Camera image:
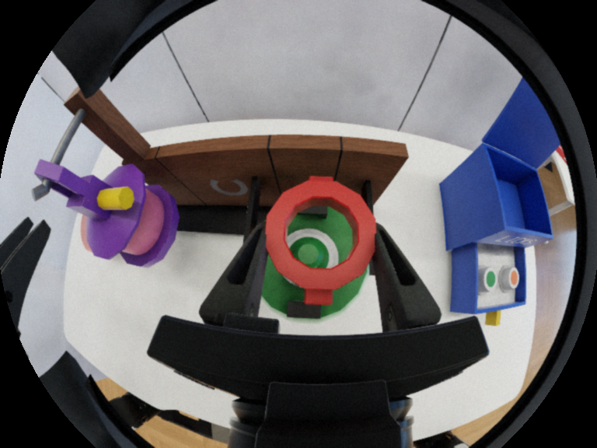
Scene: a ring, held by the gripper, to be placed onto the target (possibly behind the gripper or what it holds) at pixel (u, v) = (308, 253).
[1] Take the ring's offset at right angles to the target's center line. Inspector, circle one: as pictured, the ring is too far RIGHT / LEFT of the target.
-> Right

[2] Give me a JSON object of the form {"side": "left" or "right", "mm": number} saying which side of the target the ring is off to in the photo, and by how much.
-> {"side": "right", "mm": 7.1}

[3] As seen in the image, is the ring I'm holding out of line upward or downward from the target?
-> upward

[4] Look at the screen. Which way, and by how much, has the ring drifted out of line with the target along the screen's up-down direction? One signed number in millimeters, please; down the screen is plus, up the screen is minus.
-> -7.4 mm
